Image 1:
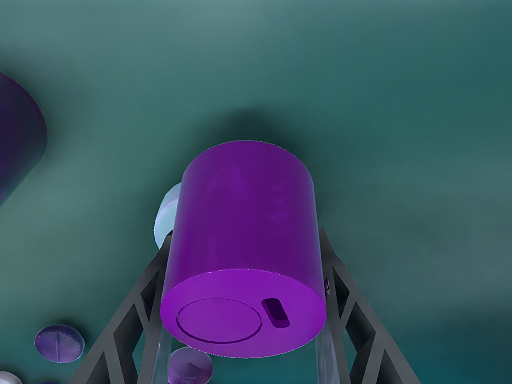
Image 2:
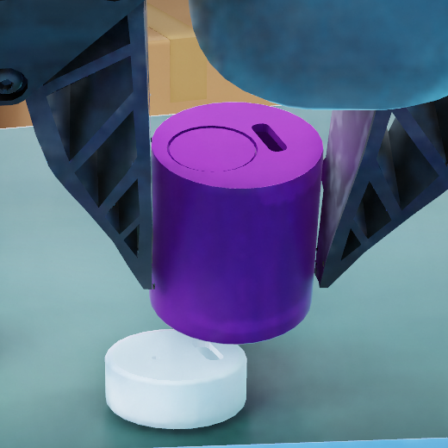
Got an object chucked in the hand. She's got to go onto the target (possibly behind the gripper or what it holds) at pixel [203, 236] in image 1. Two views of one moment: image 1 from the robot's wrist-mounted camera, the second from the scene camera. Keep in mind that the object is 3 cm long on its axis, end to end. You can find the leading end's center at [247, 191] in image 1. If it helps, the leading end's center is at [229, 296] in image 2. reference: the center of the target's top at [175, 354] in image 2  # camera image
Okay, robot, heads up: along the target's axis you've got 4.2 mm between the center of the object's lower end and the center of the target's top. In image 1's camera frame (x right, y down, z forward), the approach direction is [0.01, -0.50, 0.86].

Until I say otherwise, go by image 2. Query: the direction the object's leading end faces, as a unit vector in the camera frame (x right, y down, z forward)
[0.04, 0.82, 0.58]
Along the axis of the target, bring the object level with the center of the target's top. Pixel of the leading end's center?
[229, 319]
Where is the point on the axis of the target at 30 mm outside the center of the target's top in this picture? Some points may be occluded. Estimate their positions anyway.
[174, 178]
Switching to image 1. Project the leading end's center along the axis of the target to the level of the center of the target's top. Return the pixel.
[247, 181]
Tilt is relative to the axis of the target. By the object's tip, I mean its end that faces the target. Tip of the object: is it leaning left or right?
Left.
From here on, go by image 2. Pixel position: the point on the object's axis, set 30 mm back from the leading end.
[236, 143]
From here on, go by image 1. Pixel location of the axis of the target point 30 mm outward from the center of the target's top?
[185, 334]
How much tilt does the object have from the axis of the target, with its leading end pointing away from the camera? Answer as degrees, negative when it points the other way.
-14
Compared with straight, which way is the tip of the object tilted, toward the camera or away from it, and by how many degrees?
Toward the camera, 14°
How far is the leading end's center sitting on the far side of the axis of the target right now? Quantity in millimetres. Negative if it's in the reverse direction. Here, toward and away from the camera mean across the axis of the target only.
-16
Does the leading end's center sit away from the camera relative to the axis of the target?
No
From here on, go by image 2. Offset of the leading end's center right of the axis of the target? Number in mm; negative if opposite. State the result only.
+9
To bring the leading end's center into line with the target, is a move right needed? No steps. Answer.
No
